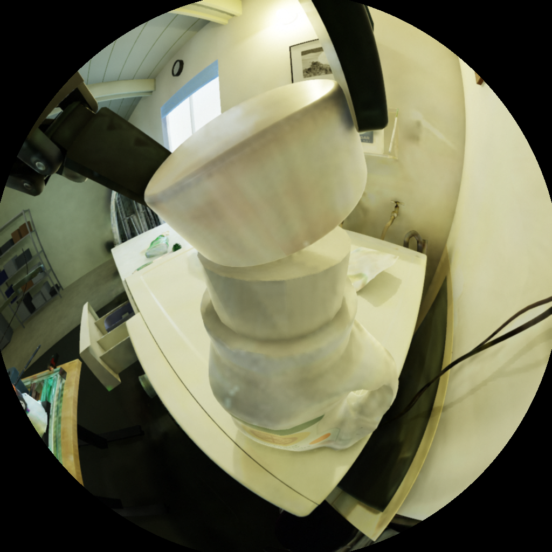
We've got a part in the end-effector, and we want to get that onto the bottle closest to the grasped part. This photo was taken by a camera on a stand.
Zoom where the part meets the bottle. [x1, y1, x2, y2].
[130, 50, 420, 340]
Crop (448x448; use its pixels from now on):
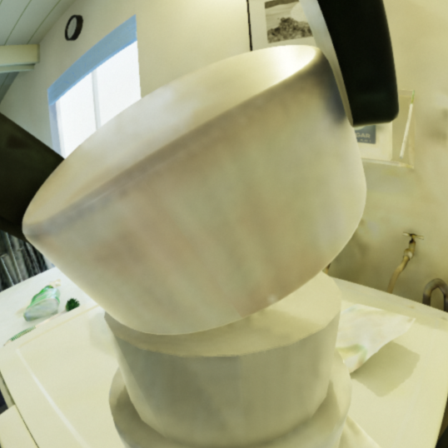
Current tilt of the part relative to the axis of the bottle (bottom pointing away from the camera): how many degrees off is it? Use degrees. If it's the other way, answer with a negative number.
25
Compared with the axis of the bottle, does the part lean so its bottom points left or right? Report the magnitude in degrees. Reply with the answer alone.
right, 22 degrees
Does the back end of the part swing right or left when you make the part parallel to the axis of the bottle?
right
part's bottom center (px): [218, 212]
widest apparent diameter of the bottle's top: 238 px
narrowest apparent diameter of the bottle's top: 102 px
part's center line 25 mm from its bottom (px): [156, 114]
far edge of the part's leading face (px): [197, 165]
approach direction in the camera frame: [0.06, 0.82, 0.57]
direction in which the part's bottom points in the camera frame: [0.41, 0.45, 0.79]
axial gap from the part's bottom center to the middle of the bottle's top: 17.4 mm
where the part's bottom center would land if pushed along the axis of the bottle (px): [223, 285]
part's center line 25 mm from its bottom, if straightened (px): [209, 99]
